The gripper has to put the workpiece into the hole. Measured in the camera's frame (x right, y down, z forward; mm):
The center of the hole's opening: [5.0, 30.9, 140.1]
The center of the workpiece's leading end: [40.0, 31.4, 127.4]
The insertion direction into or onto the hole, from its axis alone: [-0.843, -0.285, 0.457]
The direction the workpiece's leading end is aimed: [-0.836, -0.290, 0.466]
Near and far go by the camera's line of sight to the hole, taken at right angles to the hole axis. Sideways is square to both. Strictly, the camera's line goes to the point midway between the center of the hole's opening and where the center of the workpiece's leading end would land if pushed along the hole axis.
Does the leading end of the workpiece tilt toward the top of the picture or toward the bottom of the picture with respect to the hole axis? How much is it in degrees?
up, 0.5°
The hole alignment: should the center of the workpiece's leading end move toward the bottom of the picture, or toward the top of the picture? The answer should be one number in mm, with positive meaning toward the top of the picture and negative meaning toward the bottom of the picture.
-11
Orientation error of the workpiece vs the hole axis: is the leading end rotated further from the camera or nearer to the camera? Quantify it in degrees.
further, 0.5°
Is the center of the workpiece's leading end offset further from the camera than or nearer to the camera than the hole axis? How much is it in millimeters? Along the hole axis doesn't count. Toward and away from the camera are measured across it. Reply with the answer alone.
further, 2 mm
